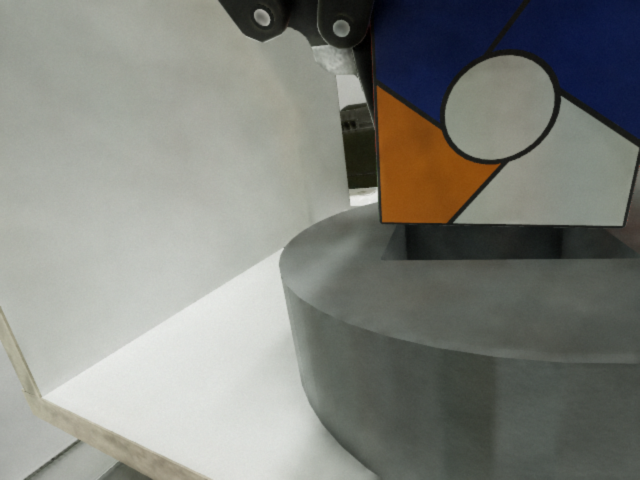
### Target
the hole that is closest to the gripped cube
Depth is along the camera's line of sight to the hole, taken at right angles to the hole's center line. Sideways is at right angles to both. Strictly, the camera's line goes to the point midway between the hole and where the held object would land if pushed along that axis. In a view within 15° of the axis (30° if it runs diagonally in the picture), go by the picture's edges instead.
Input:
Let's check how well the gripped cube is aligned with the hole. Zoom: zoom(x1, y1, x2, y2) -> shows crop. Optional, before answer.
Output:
zoom(250, 0, 640, 390)
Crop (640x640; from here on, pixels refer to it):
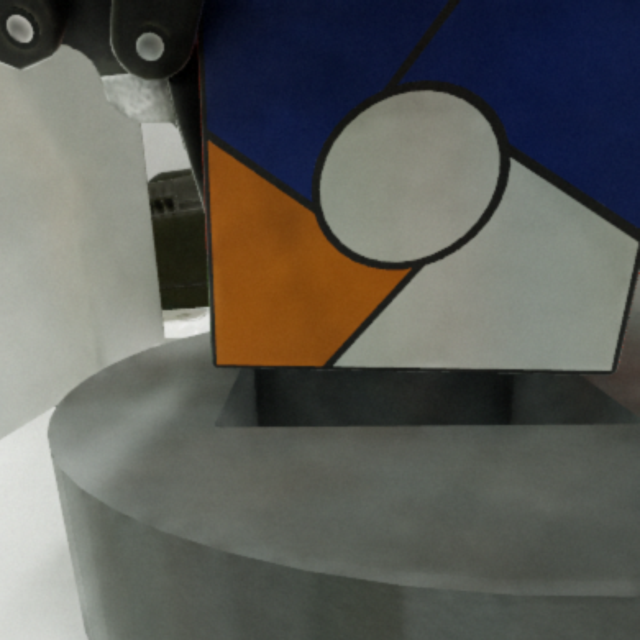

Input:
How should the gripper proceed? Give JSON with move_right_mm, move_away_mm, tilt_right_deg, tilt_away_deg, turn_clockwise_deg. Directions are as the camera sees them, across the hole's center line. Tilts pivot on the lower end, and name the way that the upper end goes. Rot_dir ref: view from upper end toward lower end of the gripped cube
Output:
{"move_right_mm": 0.8, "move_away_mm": -3.3, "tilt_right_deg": -4, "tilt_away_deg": 2, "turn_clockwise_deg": -2}

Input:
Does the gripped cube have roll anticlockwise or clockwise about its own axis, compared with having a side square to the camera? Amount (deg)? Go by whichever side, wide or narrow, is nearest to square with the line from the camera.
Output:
4° anticlockwise
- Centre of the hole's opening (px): (385, 371)
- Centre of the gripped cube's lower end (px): (380, 326)
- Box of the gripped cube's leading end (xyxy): [210, 293, 620, 377]
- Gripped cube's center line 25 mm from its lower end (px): (388, 196)
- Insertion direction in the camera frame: [0.14, 0.95, 0.29]

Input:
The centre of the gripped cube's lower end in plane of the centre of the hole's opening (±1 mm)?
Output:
No
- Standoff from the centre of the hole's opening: 8 mm
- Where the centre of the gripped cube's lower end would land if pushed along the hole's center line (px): (380, 366)
